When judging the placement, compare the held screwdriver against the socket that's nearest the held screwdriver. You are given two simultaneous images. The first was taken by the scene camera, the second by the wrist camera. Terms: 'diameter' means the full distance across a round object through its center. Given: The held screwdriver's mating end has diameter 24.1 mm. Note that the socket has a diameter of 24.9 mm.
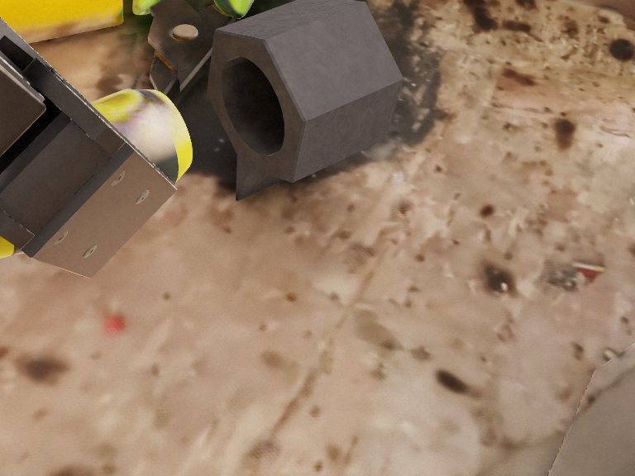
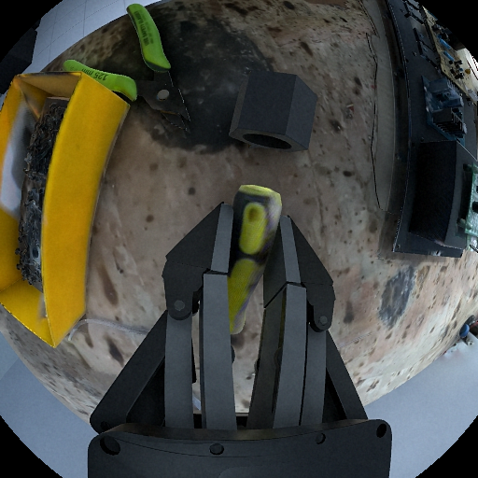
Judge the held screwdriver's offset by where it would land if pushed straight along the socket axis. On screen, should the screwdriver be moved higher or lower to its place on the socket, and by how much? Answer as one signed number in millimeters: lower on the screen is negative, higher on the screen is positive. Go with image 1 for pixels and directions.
-2.4 mm
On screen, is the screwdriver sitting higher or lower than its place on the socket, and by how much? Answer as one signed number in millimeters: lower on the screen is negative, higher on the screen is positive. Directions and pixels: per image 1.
+2.4 mm
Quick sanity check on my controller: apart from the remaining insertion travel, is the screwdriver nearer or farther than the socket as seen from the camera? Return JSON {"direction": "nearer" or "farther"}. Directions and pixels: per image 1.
{"direction": "nearer"}
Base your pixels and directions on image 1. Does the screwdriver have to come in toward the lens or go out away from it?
out
